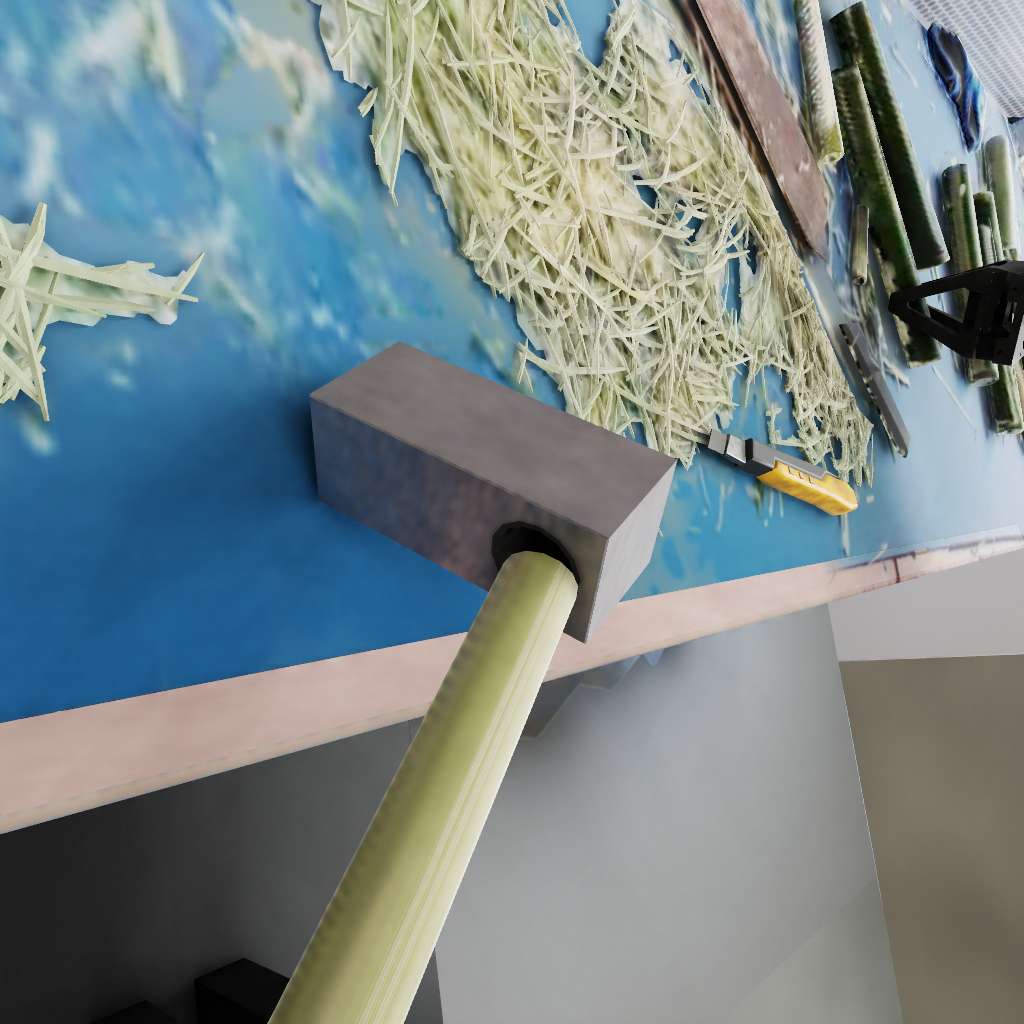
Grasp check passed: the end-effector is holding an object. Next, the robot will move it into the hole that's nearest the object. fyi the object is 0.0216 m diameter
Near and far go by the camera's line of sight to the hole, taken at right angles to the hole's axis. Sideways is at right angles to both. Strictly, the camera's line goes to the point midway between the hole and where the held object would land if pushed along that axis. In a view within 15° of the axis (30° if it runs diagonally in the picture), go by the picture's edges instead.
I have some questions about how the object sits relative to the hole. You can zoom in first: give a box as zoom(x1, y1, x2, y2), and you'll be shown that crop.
zoom(280, 420, 660, 800)
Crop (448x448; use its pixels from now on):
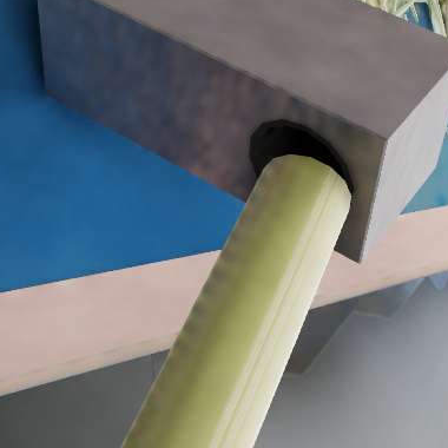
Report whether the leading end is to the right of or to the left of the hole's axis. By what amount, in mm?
3.8 mm right
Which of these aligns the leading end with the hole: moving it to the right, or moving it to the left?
left
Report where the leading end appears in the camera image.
(306, 189)
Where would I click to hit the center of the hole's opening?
(299, 171)
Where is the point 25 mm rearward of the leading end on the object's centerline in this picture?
(268, 272)
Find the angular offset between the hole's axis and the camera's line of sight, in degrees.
50
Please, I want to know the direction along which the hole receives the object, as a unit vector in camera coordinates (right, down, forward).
[0.54, -0.51, 0.66]
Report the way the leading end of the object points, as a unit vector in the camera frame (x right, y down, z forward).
[0.34, -0.64, 0.69]
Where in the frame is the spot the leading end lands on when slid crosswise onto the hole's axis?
(292, 179)
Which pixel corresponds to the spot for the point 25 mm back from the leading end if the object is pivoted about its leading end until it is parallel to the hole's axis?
(244, 256)
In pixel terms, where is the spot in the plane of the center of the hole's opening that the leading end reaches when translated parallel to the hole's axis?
(313, 181)
